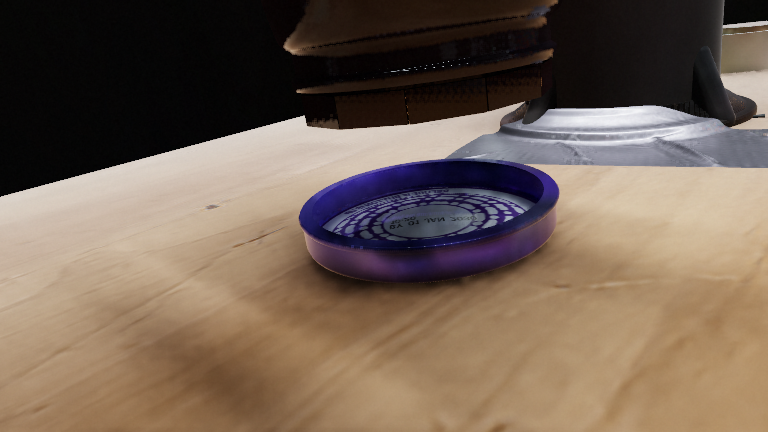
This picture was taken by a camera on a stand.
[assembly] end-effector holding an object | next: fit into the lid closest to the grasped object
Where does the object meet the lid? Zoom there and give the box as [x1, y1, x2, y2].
[180, 0, 590, 410]
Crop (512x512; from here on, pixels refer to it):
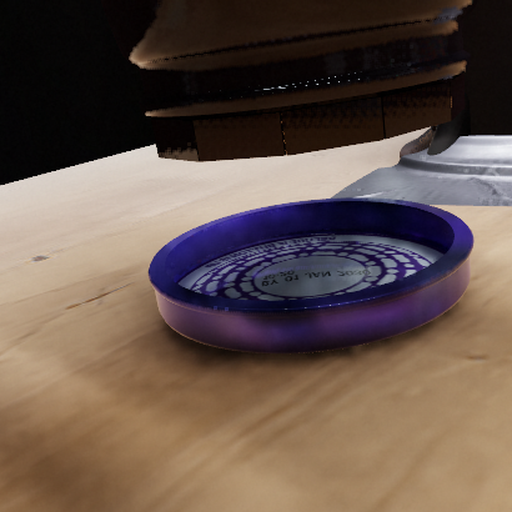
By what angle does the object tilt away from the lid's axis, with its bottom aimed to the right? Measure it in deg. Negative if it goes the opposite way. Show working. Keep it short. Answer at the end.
Bottom at (306, 131)
20 mm back along its center line: (294, 23)
If it were straight, that would be at (294, 23)
The difference has a component of 0.0 px to the left
At about 5.38 px/mm, that's 0.0 / 5.38 = 0.0 mm
Its upper end leans asin(0.0 / 20) = 0° that way
=> 0
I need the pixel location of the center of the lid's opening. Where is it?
(306, 242)
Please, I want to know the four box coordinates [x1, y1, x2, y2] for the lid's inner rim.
[165, 203, 453, 300]
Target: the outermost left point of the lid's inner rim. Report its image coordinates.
(167, 259)
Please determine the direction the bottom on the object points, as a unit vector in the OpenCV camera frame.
[0.14, 0.93, 0.34]
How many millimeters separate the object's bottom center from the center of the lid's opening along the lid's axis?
22.9 mm
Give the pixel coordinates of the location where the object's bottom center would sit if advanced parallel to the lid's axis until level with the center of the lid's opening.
(318, 240)
